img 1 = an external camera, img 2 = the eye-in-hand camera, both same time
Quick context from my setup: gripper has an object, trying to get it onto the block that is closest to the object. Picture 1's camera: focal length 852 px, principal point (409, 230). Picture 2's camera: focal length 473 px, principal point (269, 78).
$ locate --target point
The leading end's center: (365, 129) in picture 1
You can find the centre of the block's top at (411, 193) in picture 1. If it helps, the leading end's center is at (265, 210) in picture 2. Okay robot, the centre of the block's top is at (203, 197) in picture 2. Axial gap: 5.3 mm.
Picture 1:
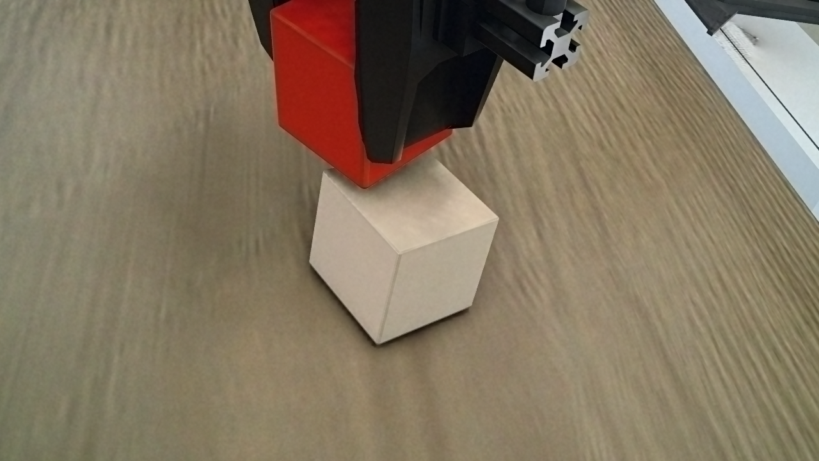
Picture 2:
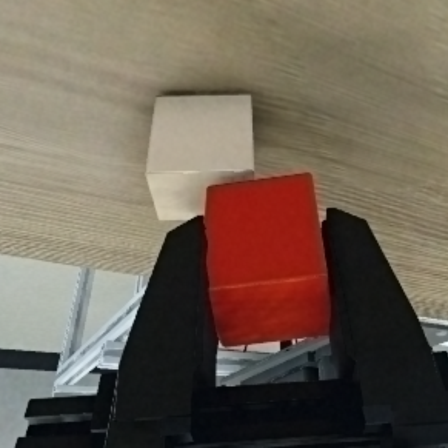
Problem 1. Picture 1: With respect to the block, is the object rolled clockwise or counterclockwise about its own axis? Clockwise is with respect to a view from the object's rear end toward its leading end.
counterclockwise

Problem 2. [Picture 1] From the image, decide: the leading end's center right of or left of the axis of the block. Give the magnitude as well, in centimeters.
left, 1.32 cm

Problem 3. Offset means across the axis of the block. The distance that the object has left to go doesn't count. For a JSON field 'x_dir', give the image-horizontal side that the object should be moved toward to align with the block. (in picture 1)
right

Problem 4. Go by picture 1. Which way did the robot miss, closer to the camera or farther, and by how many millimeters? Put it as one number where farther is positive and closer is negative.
+12.8 mm

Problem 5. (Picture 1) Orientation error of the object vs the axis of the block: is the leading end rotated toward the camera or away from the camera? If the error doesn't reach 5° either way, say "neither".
away

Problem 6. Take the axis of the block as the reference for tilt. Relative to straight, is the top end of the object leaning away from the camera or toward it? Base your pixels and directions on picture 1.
It leans 8 degrees toward the camera.

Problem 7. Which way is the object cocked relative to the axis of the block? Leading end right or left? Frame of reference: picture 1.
right

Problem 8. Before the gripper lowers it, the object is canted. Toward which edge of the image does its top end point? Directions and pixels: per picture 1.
Left
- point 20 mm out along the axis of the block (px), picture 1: (430, 118)
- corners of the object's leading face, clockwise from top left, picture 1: (275, 125), (366, 75), (454, 134), (364, 192)
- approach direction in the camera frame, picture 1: [-0.20, 0.75, 0.63]
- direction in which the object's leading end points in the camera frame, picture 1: [-0.05, 0.68, 0.73]
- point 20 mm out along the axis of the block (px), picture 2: (200, 265)
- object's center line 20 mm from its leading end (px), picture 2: (268, 274)
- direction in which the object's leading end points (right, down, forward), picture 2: [-0.04, -0.60, 0.80]
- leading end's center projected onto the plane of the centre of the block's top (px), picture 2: (265, 194)
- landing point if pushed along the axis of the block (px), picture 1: (361, 148)
